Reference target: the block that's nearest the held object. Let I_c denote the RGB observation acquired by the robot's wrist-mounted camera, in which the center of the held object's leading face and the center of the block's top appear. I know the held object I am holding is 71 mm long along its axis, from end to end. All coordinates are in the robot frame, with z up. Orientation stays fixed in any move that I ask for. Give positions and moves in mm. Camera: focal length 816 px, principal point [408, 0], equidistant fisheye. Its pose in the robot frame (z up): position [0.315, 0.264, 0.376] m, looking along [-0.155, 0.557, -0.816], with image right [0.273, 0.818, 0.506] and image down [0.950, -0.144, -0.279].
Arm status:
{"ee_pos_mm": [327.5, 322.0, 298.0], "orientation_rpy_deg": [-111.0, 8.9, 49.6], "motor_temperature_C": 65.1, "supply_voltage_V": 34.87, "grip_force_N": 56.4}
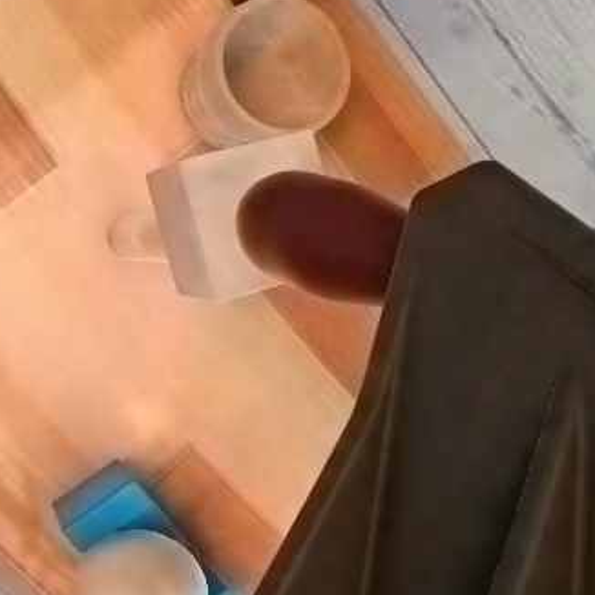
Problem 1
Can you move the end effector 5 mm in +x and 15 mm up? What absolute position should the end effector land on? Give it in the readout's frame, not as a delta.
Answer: [332.5, 322.0, 313.0]
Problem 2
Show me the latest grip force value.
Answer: 56.4 N
